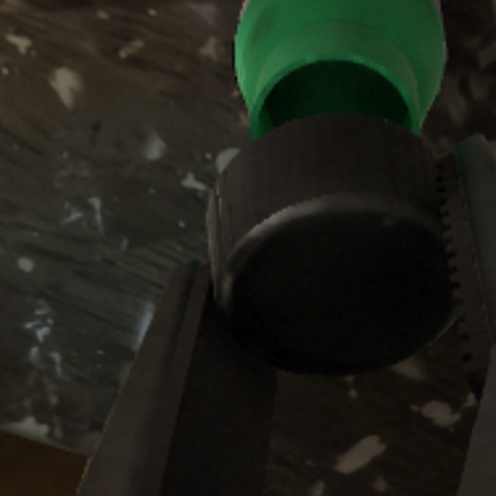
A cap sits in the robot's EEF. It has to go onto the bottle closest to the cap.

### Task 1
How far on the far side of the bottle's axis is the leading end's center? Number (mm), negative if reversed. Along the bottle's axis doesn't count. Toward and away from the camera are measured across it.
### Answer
-0.1
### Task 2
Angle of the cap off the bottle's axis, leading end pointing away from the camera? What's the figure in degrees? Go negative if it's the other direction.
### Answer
-15.8
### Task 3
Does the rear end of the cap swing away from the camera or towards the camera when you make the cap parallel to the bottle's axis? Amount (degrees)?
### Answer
Towards, 15.8°
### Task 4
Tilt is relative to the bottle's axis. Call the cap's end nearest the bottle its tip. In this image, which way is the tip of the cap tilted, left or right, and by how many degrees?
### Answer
Left, 9.3 degrees
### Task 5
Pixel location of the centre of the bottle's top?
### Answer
(334, 134)
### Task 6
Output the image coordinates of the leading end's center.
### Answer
(330, 211)
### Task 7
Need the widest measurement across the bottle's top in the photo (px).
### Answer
172 px
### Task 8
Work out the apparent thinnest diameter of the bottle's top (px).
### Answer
158 px
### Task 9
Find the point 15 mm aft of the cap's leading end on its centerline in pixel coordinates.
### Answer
(343, 283)
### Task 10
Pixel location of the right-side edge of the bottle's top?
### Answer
(421, 139)
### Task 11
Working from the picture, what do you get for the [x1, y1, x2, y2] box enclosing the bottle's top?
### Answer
[249, 52, 419, 211]
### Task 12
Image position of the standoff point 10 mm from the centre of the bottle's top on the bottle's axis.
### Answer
(333, 158)
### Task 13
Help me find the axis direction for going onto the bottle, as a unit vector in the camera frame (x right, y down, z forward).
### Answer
[0.04, -0.47, 0.88]
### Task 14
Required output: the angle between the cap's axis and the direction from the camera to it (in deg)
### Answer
41.9°
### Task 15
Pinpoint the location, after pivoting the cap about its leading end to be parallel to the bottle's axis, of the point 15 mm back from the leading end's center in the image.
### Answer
(327, 258)
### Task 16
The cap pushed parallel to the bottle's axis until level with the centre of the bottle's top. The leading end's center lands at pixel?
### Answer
(335, 133)
